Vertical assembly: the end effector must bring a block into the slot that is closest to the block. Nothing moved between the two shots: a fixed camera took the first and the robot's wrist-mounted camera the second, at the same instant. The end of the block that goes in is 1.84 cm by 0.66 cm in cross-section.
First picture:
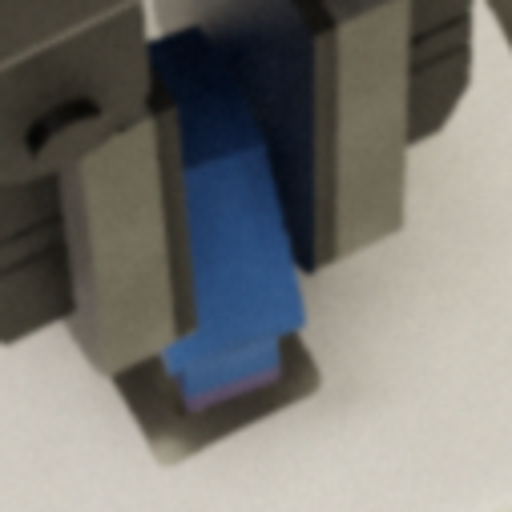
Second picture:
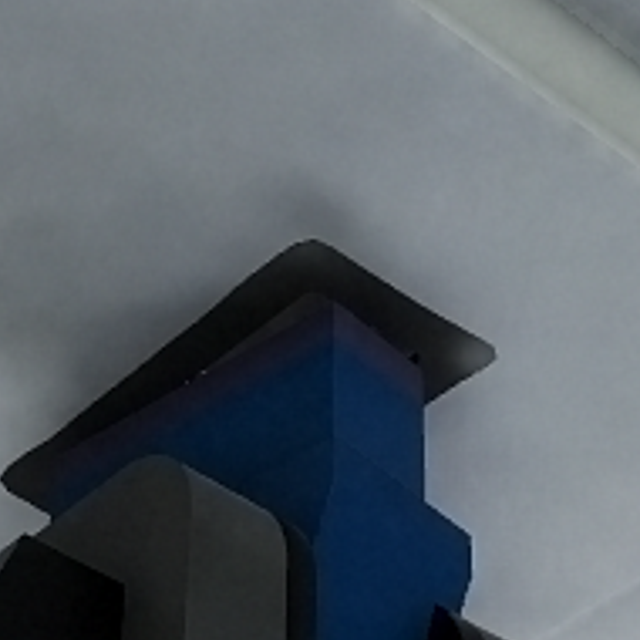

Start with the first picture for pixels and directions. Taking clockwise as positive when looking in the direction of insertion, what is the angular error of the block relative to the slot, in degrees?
7°
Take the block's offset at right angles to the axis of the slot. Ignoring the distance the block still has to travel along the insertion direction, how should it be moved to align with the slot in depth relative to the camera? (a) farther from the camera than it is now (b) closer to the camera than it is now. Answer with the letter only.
a
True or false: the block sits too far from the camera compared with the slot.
False
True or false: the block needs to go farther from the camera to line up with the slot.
True
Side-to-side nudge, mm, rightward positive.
-1.7 mm
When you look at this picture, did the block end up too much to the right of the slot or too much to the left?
right
